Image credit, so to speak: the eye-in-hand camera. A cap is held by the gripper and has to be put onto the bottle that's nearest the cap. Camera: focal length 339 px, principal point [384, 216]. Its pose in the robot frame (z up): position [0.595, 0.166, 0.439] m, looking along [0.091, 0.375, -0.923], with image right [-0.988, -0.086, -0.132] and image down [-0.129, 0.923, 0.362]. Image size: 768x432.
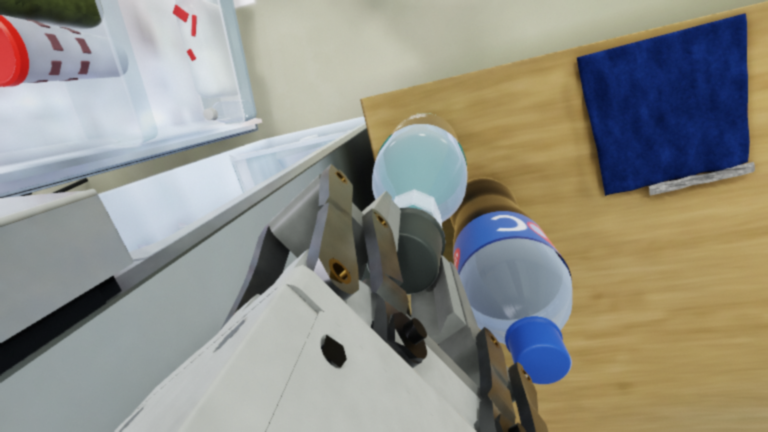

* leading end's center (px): [409, 240]
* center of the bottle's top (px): [412, 229]
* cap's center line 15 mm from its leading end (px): [404, 254]
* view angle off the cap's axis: 29 deg
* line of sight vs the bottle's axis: 24 deg
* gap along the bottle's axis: 3 mm
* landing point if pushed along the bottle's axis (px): [409, 237]

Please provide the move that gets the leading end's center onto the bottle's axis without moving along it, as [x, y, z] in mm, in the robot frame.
[-1.0, -4.9, 0.0]

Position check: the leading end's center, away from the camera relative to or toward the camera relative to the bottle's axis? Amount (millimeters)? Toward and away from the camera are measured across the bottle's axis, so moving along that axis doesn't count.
away, 5 mm

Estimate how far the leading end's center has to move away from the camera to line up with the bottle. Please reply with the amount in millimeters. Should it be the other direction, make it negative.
-5

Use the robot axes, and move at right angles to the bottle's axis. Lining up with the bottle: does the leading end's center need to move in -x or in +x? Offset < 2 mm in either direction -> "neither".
neither

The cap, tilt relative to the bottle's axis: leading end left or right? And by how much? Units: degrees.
right, 5 deg

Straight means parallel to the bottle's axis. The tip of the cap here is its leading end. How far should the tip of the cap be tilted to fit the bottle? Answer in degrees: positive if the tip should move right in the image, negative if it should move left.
-5°

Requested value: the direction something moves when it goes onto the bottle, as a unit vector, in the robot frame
[0.00, 0.00, -1.00]

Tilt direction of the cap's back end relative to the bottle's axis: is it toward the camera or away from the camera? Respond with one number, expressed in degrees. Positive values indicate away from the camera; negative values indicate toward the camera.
3
